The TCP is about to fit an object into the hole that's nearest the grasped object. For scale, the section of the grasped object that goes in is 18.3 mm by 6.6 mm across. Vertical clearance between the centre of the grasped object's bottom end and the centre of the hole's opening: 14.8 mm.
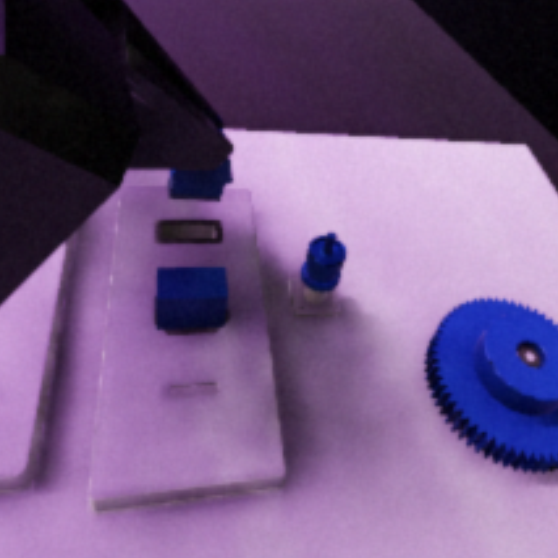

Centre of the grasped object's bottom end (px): (193, 194)
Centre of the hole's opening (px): (188, 231)
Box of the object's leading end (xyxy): [166, 186, 220, 201]
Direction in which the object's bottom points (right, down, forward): [-0.38, 0.73, 0.57]
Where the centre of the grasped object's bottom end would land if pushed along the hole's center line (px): (192, 222)
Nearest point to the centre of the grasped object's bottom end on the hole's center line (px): (189, 202)

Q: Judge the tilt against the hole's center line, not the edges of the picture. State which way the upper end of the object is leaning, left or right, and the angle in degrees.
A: Right, 11 degrees

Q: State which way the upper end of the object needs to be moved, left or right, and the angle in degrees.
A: Left, 11 degrees

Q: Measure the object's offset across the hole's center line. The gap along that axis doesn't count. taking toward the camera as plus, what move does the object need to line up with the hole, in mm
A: +5 mm

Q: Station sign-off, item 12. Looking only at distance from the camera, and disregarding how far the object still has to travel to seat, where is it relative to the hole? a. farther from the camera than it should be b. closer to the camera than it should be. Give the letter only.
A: a

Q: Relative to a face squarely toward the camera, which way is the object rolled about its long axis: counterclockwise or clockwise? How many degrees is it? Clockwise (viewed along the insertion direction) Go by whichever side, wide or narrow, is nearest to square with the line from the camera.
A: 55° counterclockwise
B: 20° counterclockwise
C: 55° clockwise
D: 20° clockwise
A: B
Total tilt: 12°
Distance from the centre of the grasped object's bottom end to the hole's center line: 5 mm
